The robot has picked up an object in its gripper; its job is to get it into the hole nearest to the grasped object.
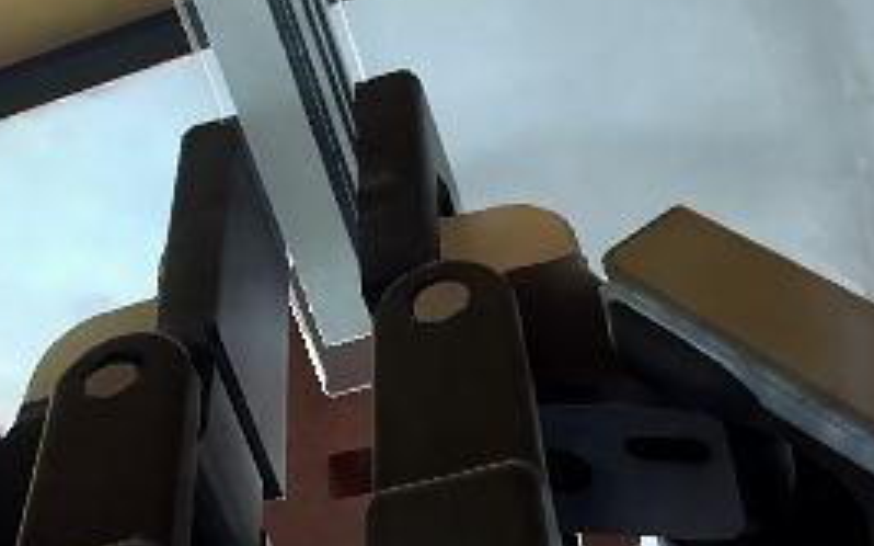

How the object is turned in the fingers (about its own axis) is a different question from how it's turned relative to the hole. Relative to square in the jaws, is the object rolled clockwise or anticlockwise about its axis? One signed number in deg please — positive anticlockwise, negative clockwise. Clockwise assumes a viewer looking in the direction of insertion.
2

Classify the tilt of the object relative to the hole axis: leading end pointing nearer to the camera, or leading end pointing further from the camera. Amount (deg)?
16° nearer

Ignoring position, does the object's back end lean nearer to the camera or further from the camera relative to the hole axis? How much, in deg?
16° further

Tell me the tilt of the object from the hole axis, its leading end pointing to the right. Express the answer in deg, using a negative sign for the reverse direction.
2

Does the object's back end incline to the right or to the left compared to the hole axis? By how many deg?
2° left

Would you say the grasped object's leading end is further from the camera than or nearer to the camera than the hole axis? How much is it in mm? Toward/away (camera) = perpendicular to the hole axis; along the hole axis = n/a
8.0 mm further

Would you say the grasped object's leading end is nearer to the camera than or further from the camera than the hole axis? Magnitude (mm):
8.0 mm further

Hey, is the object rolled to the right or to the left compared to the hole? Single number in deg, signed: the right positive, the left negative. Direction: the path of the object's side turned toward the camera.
1
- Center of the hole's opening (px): (402, 462)
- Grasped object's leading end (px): (391, 371)
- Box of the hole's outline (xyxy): [326, 425, 480, 501]
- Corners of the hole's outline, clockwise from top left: (326, 455), (473, 425), (480, 470), (330, 501)
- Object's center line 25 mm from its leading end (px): (333, 209)
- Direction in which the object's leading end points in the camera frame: [0.25, 0.87, 0.43]
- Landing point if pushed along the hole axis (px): (400, 401)
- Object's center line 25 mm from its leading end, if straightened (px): (352, 246)
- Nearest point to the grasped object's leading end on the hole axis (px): (393, 433)
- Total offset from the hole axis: 8.3 mm
